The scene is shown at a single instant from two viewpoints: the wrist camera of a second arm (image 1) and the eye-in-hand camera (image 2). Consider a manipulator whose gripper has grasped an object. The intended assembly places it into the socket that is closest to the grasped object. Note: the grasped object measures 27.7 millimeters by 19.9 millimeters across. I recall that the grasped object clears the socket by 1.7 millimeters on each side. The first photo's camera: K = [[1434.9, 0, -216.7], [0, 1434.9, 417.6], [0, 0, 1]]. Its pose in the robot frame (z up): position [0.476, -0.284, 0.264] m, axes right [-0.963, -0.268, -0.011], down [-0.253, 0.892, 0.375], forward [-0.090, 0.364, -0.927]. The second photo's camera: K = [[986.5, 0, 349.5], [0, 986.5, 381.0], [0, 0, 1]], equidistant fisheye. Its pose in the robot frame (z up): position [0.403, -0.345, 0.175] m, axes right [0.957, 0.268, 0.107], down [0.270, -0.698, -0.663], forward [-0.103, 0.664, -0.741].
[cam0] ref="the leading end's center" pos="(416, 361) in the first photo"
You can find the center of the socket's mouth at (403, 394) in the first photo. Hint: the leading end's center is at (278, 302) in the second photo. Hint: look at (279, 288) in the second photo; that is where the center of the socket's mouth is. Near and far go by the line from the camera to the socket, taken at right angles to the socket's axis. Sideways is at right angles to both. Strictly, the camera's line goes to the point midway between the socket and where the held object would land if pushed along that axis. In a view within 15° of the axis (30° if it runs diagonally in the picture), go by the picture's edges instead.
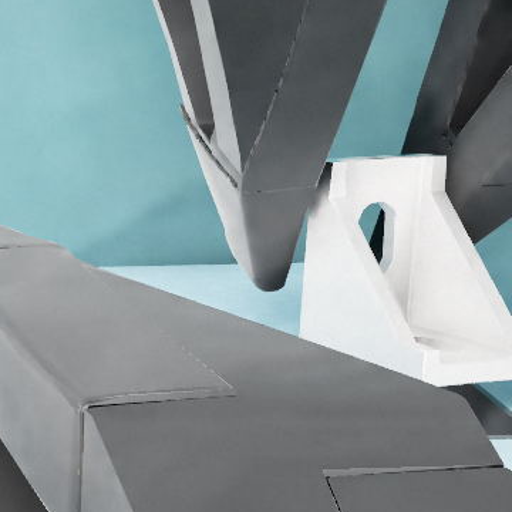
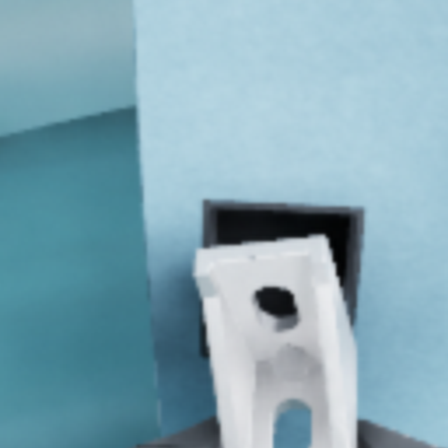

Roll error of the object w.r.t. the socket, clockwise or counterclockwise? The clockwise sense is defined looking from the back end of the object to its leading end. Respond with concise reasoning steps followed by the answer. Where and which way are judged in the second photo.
Across its leading end, its midline runs from (215, 309) to (343, 295)
Matched to the socket, that would run from (213, 300) to (344, 305)
So it's rolled about 13° counterclockwise
Answer: Counterclockwise
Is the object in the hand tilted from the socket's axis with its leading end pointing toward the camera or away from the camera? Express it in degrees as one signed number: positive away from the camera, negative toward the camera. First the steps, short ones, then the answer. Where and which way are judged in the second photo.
If it were straight, the object would be seen about 44° from end-on
It's seen about 51° from end-on
Its back end leans 51 - 44 = 7° away from the camera, so its leading end points toward the camera
Answer: -7
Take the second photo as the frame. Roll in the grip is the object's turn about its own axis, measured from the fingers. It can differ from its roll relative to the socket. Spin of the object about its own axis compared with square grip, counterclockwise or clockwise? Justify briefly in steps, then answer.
Across its leading end, its midline runs from (215, 309) to (343, 295)
Square in the fingers, that would run from (213, 301) to (344, 303)
So it's rolled about 11° counterclockwise
Answer: Counterclockwise
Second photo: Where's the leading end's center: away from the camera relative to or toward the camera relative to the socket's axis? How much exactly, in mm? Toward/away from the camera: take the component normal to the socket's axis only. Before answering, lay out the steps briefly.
The second photo: leading end at (278, 302), socket at (279, 288)
The first photo: leading end at (416, 361), socket at (403, 394)
Let g be the gap along the axis, d the offset away from the second photo's camera, and s the offset to the right in the second photo
s ≈ 0.0 mm
In the second photo it looks 2.1 mm out along the axis: 0.68 g + 0.73 d = 2.1
In the first photo it looks 4.8 mm out along the axis: 0.94 g + 0.31 d - 0.14 s = 4.8
Solving: g = 6.0 mm, d = -2.7 mm
Answer: Toward, 2.7 mm
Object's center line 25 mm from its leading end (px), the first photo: (430, 182)
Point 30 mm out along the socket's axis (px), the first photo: (434, 188)
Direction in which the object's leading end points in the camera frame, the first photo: [0.03, 0.97, 0.25]
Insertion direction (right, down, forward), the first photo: [0.02, 0.93, 0.37]
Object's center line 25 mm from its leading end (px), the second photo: (274, 445)
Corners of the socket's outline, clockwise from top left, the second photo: (204, 207), (362, 215), (344, 359), (207, 352)
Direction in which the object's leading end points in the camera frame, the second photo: [-0.02, -0.83, 0.56]
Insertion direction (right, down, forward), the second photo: [-0.02, -0.75, 0.67]
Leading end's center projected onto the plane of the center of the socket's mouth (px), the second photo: (280, 276)
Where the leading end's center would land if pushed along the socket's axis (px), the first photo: (410, 401)
